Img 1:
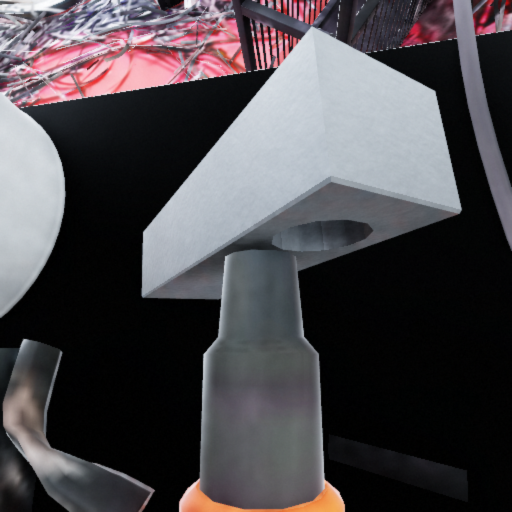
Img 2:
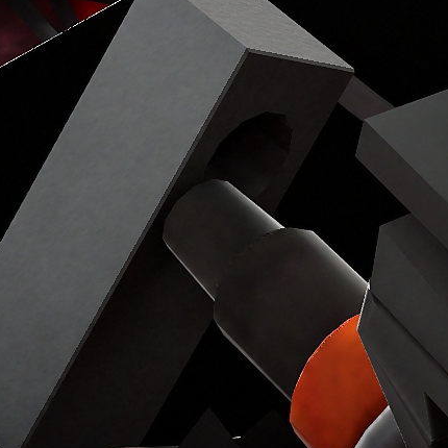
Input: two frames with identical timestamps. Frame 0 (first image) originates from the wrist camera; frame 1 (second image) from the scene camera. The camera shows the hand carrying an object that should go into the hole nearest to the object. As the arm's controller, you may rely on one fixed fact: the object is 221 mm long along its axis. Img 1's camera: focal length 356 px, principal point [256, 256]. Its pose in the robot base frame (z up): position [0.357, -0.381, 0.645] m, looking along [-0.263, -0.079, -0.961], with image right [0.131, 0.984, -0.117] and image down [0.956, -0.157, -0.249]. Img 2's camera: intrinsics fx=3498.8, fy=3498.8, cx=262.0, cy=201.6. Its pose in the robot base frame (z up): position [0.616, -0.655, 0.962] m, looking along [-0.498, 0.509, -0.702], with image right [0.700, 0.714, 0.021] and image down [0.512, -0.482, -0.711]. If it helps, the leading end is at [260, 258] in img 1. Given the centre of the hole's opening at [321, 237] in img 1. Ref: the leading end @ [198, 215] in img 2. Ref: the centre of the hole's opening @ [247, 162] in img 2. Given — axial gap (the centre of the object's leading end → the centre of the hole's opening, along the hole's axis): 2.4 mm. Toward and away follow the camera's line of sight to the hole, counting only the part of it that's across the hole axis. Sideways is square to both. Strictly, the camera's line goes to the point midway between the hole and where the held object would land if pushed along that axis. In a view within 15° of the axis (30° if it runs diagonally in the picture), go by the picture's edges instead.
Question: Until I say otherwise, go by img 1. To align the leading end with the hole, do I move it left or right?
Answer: Right
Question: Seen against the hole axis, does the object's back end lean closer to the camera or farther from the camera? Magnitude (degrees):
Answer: 0.2 deg farther
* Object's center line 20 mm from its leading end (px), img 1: [261, 365]
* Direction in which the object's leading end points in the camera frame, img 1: [0.00, -0.97, 0.25]
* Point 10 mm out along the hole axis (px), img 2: [288, 196]
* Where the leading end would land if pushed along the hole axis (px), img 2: [188, 207]
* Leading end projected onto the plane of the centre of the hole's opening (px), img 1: [259, 247]
